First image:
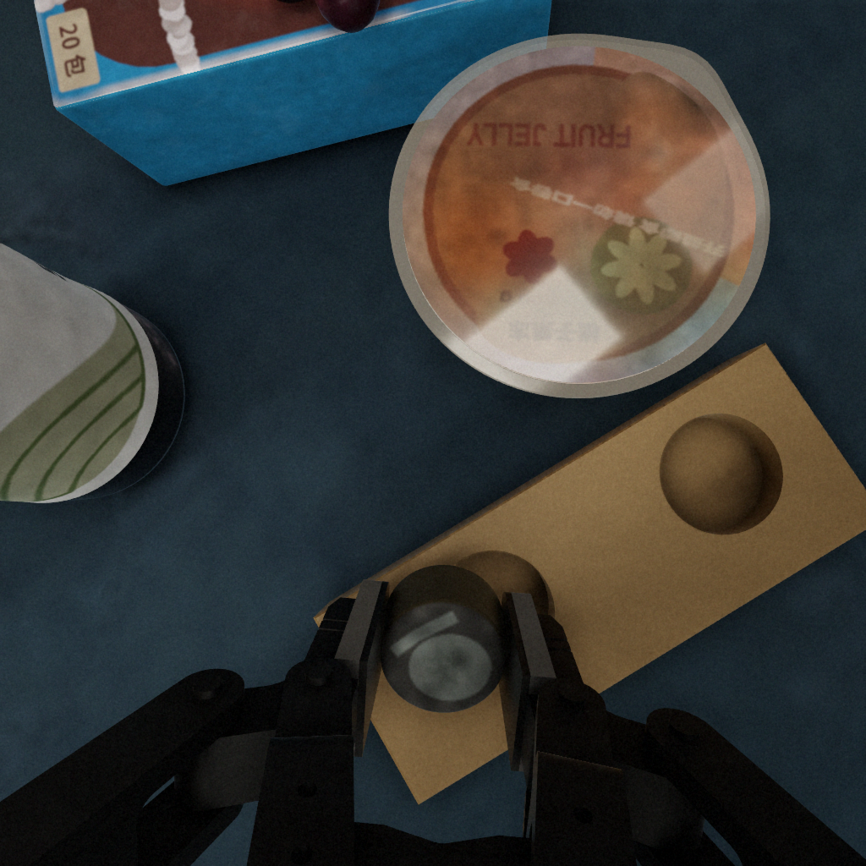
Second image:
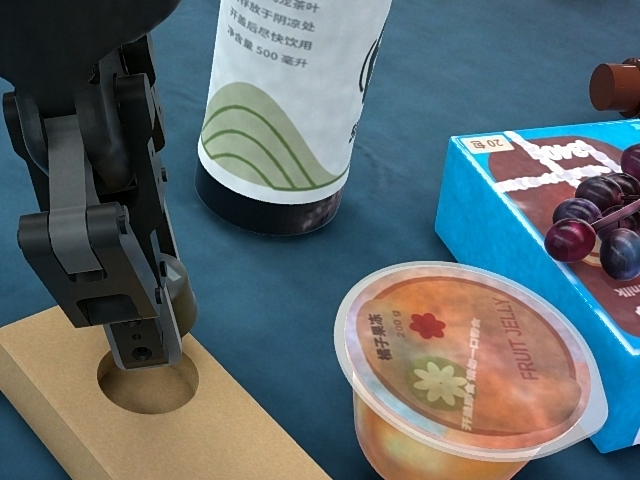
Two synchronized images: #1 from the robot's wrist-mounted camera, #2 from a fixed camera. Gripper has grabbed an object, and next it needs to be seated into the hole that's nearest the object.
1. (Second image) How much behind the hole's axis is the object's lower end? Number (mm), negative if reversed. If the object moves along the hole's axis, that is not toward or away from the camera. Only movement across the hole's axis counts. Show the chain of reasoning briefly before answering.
The second image: leading end at (154, 317), hole at (148, 376)
The first image: leading end at (443, 619), hole at (493, 612)
Let g be the gap along the axis, d the offset away from the second image's camera, and s the offset to the right in the second image
s ≈ -0.9 mm
In the second image it looks 20.1 mm out along the axis: 0.69 g + 0.72 d = 20.1
In the first image it looks -12.9 mm across the axis (right is positive): -0.9 d + 0.44 s = -12.9
Solving: g = 14.6 mm, d = 13.9 mm
Answer: 13.9
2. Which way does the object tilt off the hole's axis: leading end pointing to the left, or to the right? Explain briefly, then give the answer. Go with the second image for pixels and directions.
Leading end at (154, 317)
10 mm back along its center line: (148, 296)
If it were straight, that would be at (157, 296)
The difference has a component of 8.6 px to the left
At about 2.98 px/mm, that's 8.6 / 2.98 = 2.9 mm
Its rear end leans asin(2.9 / 10) = 17° that way, so its leading end points to the right
Answer: right
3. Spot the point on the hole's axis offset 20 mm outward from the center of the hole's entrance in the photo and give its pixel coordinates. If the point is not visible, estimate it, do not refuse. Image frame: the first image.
(499, 630)
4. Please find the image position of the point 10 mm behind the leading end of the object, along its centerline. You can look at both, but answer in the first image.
(443, 640)
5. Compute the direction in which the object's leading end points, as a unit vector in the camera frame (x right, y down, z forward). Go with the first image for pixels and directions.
[0.04, -0.21, 0.98]
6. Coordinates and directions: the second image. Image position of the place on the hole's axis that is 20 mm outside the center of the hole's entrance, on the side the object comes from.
(154, 334)
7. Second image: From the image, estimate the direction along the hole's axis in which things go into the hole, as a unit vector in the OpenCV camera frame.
[-0.19, 0.76, 0.62]
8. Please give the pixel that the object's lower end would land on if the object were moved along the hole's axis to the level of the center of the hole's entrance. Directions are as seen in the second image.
(149, 347)
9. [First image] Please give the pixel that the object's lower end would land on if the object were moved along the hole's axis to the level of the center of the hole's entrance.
(444, 607)
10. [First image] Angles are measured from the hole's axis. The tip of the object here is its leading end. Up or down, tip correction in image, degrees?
Down 17°
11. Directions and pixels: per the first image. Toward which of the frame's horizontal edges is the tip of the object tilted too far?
Toward the top edge
